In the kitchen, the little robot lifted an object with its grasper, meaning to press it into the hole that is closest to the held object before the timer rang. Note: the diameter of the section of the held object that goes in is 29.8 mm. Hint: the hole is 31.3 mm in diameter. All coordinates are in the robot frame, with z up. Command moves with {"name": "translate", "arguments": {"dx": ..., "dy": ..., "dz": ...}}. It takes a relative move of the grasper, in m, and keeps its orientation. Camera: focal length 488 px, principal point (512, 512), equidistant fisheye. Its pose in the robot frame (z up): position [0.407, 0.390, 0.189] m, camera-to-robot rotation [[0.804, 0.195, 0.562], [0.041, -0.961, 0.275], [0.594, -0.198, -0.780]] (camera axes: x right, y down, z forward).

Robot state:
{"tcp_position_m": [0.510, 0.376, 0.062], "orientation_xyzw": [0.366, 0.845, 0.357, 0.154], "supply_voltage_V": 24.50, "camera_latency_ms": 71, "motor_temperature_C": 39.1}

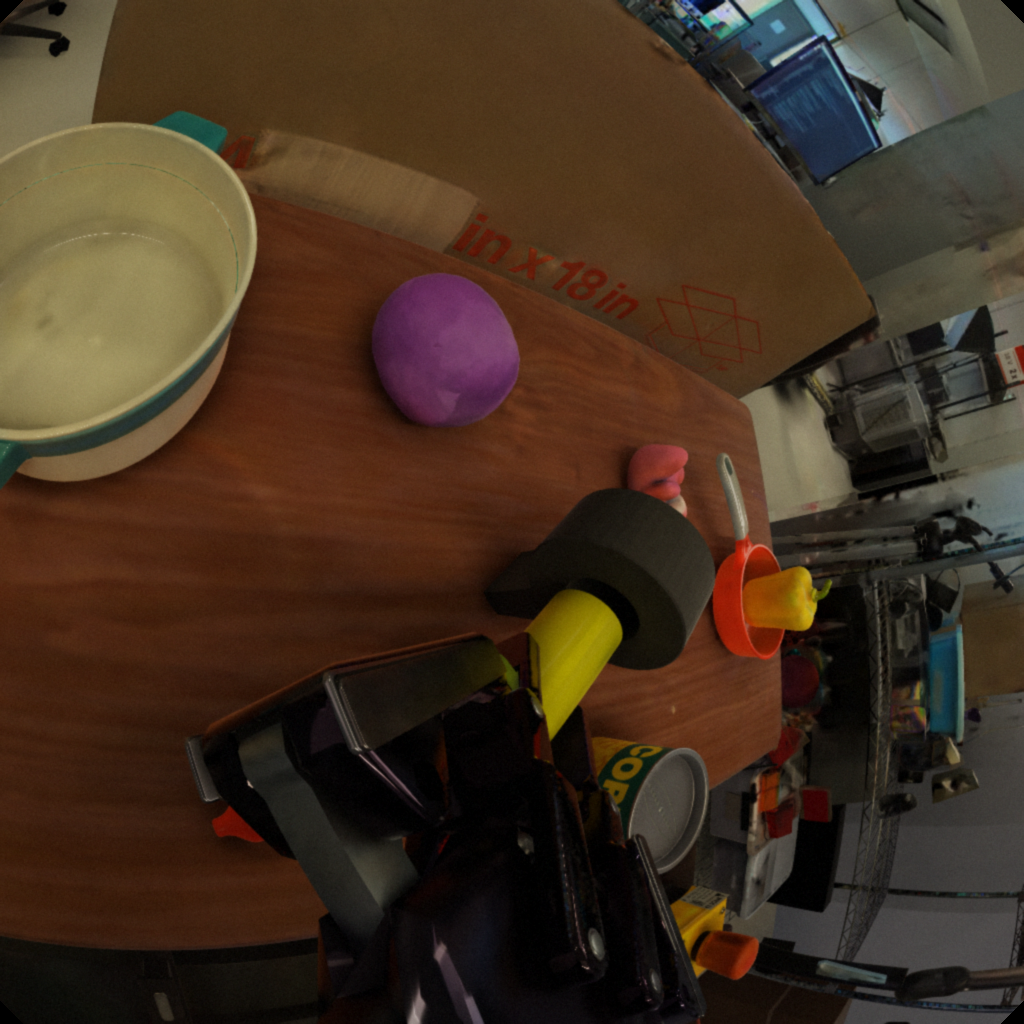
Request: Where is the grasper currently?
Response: [0.510, 0.376, 0.062]
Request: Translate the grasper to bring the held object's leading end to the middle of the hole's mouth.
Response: {"name": "translate", "arguments": {"dx": 0.004, "dy": 0.004, "dz": 0.004}}
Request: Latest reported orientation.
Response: [0.366, 0.845, 0.357, 0.154]
